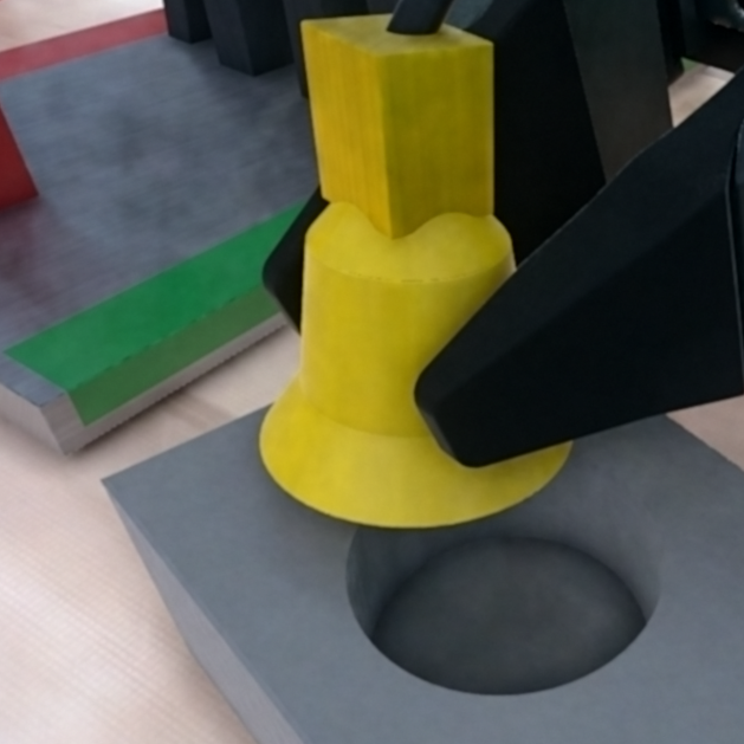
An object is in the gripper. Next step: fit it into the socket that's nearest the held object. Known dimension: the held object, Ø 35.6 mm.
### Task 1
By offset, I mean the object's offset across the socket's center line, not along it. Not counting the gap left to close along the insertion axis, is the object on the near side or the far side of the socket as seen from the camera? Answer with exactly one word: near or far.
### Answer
far
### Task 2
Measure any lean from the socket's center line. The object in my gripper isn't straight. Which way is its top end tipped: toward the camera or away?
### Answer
Away from the camera.
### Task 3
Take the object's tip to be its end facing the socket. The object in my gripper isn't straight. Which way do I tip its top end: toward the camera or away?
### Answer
Toward the camera.
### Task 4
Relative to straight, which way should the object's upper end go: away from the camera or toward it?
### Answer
Its upper end should go toward the camera.
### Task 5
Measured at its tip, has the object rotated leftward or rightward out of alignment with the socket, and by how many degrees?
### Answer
Leftward, 2°
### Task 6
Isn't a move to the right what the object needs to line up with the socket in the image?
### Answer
Yes
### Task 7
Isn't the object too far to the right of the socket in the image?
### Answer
No
